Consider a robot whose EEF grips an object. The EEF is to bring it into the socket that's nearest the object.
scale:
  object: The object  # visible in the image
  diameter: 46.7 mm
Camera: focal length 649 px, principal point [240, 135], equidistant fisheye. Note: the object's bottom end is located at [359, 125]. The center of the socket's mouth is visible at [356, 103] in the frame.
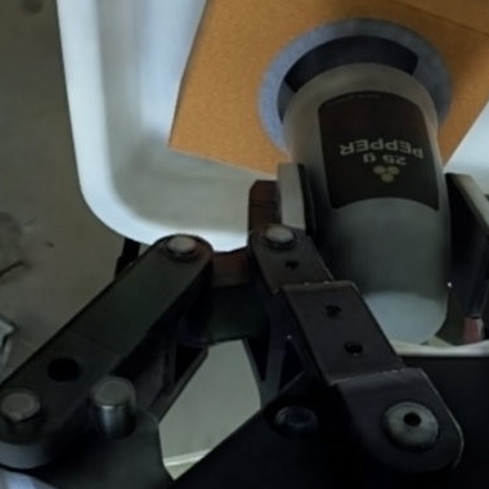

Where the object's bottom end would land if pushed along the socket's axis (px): [358, 121]
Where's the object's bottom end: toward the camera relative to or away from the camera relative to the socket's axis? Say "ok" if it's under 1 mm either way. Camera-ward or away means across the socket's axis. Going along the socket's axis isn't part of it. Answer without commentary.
Away
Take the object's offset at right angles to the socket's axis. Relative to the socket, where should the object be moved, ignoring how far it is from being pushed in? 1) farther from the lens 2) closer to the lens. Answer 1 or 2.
2
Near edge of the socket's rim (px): [345, 36]
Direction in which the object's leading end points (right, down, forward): [0.05, -0.65, 0.76]
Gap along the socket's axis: 2.1 mm
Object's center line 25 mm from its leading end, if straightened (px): [367, 185]
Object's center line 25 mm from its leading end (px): [367, 185]
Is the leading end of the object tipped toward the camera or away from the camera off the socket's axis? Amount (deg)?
0°
